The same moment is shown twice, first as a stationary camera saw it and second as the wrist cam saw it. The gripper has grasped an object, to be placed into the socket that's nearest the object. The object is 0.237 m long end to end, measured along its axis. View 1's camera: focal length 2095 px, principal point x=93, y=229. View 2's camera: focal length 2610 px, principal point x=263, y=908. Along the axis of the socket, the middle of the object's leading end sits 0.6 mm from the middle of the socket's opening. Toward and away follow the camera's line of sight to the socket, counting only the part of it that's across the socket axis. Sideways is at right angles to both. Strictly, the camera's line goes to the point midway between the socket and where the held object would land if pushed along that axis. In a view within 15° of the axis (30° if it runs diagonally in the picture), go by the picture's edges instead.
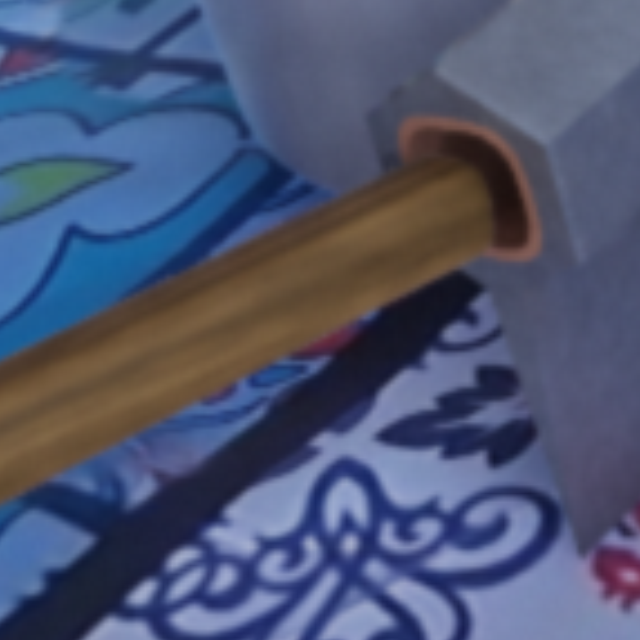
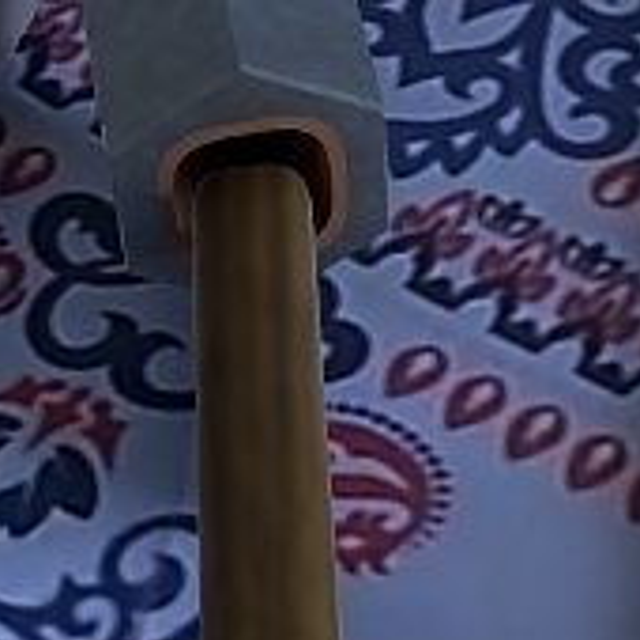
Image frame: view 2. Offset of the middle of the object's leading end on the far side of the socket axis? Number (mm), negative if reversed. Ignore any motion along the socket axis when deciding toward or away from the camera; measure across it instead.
+0.5

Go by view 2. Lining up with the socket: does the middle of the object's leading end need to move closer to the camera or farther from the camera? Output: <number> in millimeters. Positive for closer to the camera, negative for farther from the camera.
+0.5

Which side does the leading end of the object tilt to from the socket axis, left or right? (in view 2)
right

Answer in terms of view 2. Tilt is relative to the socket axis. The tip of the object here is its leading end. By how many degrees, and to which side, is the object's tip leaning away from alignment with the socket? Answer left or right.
6 degrees, right

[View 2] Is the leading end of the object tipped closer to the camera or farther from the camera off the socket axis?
farther

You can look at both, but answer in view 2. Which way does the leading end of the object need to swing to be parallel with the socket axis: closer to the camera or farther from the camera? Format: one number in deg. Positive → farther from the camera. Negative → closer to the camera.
-10
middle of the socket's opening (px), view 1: x=468, y=188
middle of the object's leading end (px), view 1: x=463, y=199
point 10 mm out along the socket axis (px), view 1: x=376, y=268
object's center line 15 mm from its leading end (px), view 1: x=296, y=283
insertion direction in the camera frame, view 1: [0.70, -0.54, 0.47]
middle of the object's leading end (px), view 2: x=252, y=209
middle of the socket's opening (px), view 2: x=253, y=195
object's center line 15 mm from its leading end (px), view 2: x=259, y=364
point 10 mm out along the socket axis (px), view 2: x=280, y=315
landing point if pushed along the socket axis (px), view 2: x=251, y=203
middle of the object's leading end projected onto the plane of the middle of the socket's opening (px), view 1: x=468, y=195
